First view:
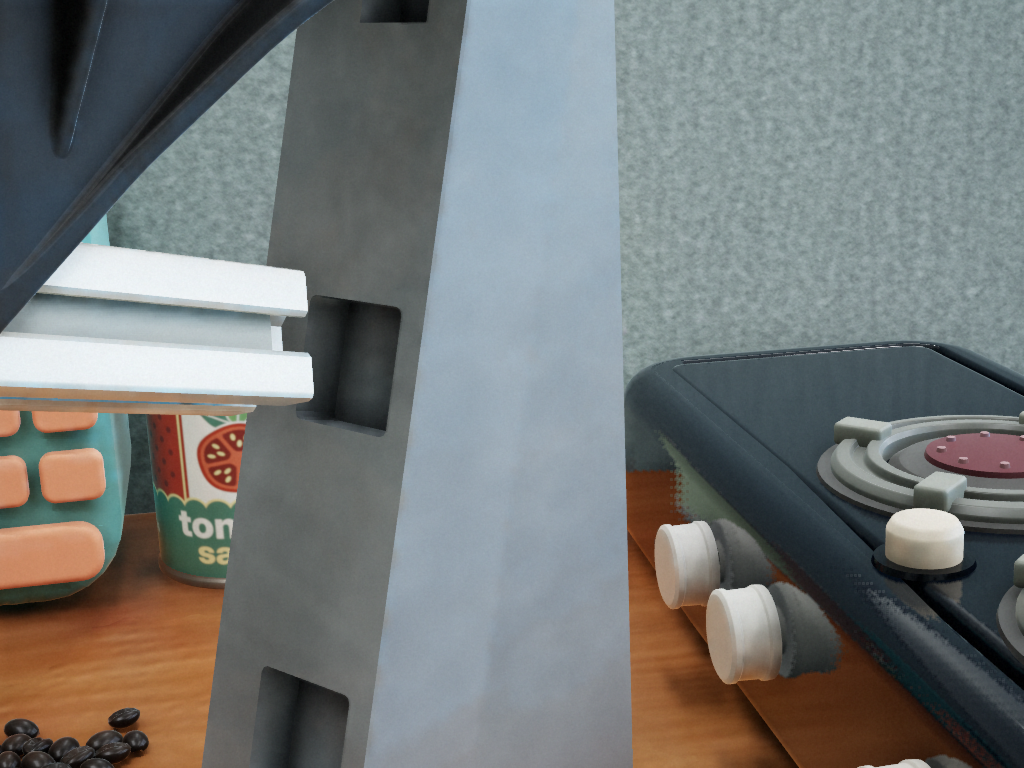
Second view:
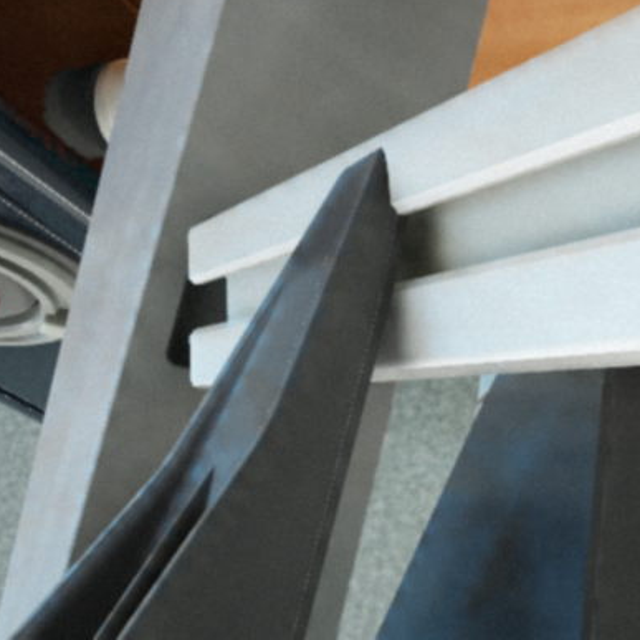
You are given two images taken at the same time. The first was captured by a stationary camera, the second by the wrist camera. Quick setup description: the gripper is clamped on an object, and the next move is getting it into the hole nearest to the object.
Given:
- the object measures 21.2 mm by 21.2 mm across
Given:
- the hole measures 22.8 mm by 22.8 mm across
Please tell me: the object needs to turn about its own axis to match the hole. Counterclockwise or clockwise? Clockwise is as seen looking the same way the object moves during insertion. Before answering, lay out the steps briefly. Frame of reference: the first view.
Across its leading end, its midline runs from (259, 280) to (268, 408)
Matched to the hole, that would run from (272, 279) to (256, 408)
So it's rolled about 16° counterclockwise
Answer: Clockwise
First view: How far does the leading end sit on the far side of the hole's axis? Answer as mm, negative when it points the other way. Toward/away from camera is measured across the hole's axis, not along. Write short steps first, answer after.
The first view: leading end at (264, 344), hole at (347, 364)
The second view: leading end at (269, 305), hole at (257, 307)
Let g be the gap along the axis, d the offset away from the first view's camera, and s the offset downward in the first view
s ≈ -2.3 mm
In the first view it looks 13.6 mm out along the axis: 0.7 g + 0.71 d = 13.6
In the second view it looks 1.5 mm out along the axis: 0.28 g + 0.88 d + 0.38 s = 1.5
Solving: g = 24.6 mm, d = -5.1 mm
Answer: -5.1
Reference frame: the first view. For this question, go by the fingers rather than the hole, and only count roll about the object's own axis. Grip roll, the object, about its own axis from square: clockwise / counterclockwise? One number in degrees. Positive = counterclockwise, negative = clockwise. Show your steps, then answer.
Across its leading end, its midline runs from (259, 280) to (268, 408)
Square in the fingers, that would run from (272, 279) to (256, 408)
So it's rolled about 16° counterclockwise
Answer: 16
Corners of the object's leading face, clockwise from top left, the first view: (216, 291), (304, 268), (314, 400), (225, 417)
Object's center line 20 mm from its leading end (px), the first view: (166, 337)
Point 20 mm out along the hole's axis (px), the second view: (297, 298)
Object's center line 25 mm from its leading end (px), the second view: (328, 291)
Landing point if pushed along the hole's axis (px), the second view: (222, 315)
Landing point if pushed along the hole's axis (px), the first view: (368, 353)
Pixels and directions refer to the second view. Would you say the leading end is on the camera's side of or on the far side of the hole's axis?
Camera's side
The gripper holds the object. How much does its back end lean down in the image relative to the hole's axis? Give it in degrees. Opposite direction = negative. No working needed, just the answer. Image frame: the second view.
0
